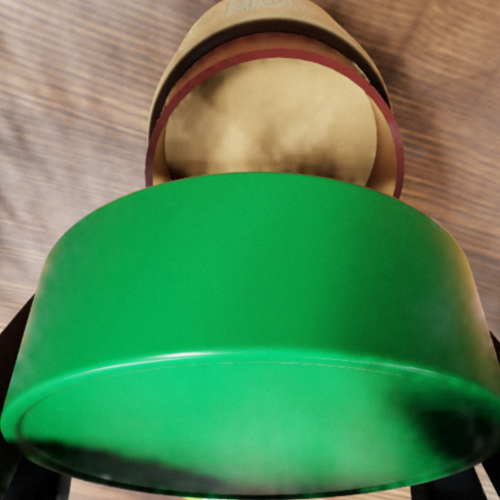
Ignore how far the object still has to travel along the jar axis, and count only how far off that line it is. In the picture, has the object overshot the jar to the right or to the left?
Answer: It has overshot to the left.

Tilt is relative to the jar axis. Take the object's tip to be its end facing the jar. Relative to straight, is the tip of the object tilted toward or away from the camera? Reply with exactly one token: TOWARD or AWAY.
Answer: TOWARD

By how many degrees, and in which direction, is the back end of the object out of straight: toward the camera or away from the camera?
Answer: 18.9°, away from the camera

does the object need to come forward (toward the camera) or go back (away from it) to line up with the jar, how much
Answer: forward, 3.6 mm

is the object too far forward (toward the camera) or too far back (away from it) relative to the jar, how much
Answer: too far back, 3.6 mm

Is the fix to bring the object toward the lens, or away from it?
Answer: Toward the lens, 3.6 mm.

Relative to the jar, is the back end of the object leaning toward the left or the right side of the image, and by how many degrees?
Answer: Toward the left side, 1.9 degrees

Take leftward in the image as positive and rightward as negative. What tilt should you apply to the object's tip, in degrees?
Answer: 1.9°
